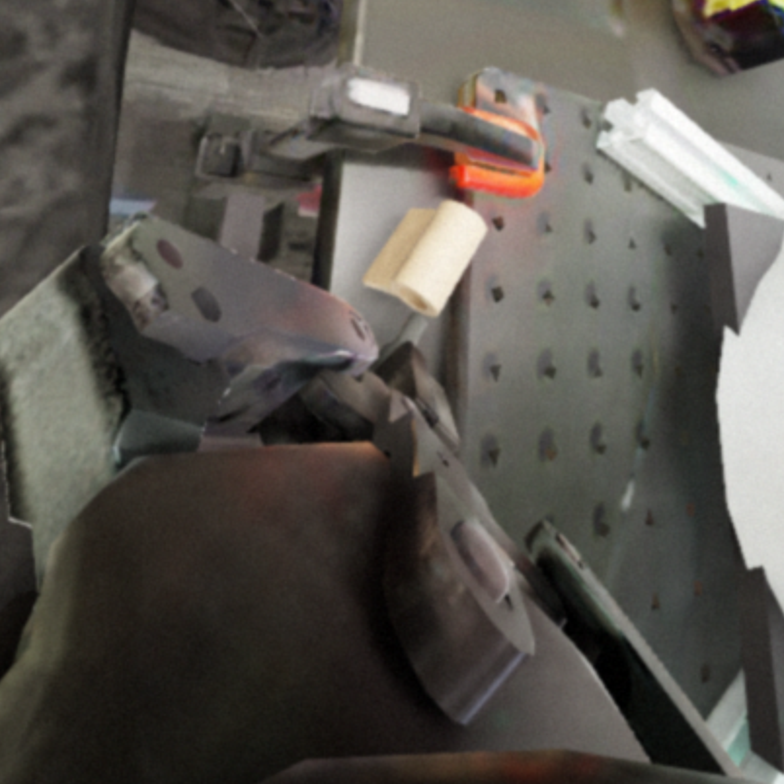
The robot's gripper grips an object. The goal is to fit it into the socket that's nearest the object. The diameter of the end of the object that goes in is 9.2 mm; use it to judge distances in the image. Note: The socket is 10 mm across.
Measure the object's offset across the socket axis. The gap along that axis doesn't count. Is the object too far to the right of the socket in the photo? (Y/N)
Y
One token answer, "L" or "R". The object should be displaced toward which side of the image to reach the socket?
L
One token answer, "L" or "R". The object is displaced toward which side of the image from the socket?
R
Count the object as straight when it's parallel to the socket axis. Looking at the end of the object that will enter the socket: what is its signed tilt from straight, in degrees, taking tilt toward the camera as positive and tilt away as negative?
-5.7°
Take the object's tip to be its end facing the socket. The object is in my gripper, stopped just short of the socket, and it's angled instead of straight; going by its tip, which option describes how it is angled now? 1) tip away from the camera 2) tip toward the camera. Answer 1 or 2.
1
